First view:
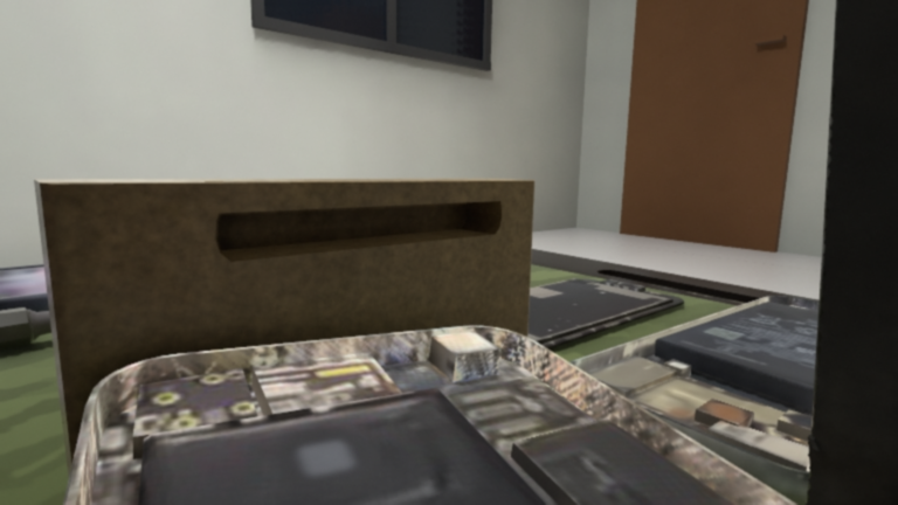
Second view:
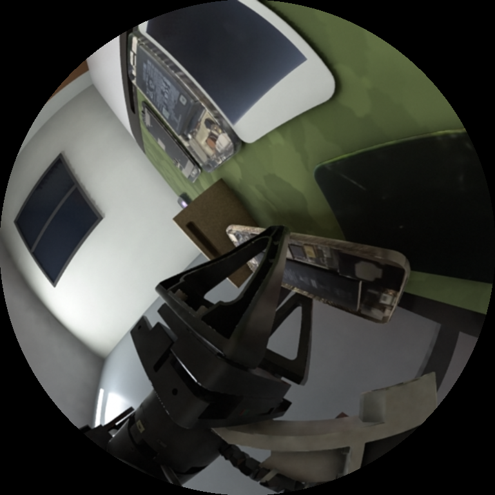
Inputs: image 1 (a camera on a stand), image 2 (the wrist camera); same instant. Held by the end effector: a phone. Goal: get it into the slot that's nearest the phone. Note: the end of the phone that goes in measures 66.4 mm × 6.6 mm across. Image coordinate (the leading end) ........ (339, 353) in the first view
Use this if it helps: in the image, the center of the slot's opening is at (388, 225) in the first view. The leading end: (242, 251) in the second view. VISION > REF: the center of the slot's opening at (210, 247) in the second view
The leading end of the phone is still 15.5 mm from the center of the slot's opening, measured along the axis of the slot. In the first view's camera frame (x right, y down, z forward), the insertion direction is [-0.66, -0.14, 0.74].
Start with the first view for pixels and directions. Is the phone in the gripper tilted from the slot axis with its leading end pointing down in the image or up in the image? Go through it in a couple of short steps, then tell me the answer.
Leading end at (339, 353)
30 mm back along its center line: (418, 461)
If it were straight, that would be at (462, 423)
The difference has a component of 44.5 px down in the image
At about 8.8 px/mm, that's 44.5 / 8.8 = 5.1 mm
Its back end leans asin(5.1 / 30) = 10° that way, so its leading end points up in the image
=> Up
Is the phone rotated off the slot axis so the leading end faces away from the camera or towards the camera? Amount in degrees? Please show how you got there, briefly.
Leading end at (339, 353)
30 mm back along its center line: (418, 461)
If it were straight, that would be at (462, 423)
The difference has a component of 26.4 px towards the camera
At about 5.95 px/mm, that's 26.4 / 5.95 = 4.4 mm
Its back end leans asin(4.4 / 30) = 8° that way, so its leading end points away from the camera
=> 8° away
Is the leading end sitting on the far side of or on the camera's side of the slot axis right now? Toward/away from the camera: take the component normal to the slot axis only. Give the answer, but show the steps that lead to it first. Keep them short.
The first view: leading end at (339, 353), slot at (388, 225)
The second view: leading end at (242, 251), slot at (210, 247)
Let g be the gap along the axis, d the offset away from the first view's camera, and s the offset downward in the first view
s ≈ 24.8 mm
In the first view it looks -4.6 mm out along the axis: 0.57 g + 0.8 d - 0.17 s = -4.6
In the second view it looks 29.4 mm out along the axis: 0.28 g - 0.65 d + 0.71 s = 29.4
Solving: g = 15.4 mm, d = -11.5 mm
=> Camera's side
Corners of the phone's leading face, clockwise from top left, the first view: (137, 355), (483, 322), (479, 351), (138, 395)
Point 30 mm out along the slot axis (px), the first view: (493, 243)
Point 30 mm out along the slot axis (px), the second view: (220, 251)
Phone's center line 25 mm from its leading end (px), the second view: (259, 256)
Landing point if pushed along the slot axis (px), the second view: (235, 249)
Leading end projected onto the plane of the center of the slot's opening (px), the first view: (297, 329)
